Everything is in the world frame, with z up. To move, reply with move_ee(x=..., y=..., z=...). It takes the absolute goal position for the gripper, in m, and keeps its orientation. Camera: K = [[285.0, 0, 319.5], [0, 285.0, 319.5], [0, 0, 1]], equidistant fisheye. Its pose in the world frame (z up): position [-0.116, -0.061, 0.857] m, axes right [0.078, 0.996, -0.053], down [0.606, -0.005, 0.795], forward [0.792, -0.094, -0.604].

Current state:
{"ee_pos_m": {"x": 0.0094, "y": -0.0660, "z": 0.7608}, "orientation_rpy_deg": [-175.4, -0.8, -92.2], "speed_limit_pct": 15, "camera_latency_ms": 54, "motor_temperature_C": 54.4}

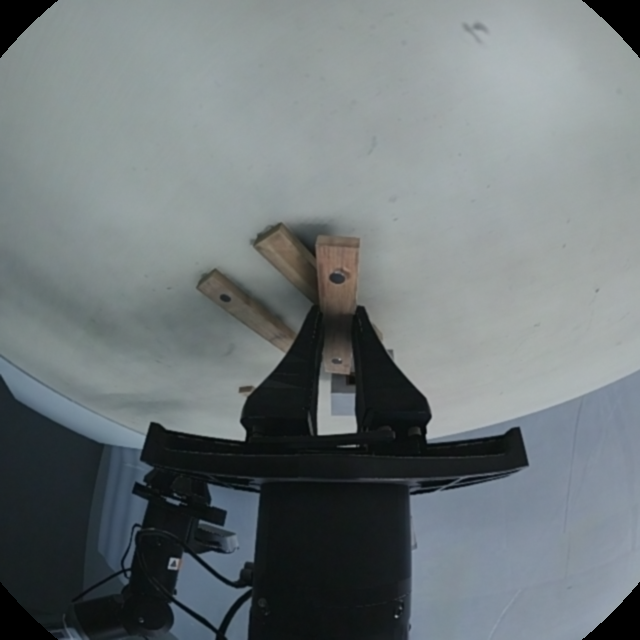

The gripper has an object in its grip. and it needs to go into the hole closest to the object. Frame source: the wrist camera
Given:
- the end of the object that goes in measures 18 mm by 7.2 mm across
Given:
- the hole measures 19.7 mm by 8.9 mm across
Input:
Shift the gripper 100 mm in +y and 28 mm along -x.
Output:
move_ee(x=-0.0186, y=0.0340, z=0.7608)

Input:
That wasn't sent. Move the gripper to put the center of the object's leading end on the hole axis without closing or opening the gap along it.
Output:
move_ee(x=0.0100, y=-0.0479, z=0.7650)
